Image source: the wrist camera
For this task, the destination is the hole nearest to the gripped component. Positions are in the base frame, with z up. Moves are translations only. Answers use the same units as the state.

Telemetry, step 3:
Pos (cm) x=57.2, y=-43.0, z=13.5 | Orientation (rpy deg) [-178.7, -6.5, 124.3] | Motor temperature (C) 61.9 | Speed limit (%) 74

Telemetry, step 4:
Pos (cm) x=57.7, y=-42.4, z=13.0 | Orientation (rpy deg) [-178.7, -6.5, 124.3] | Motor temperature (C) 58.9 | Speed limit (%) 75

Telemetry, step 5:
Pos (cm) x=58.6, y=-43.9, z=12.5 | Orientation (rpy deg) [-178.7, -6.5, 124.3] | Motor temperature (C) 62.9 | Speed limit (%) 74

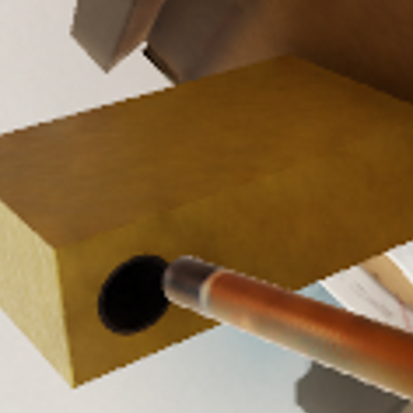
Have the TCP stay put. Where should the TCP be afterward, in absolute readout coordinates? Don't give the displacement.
x=58.6, y=-43.9, z=12.5
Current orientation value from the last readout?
[-178.7, -6.5, 124.3]
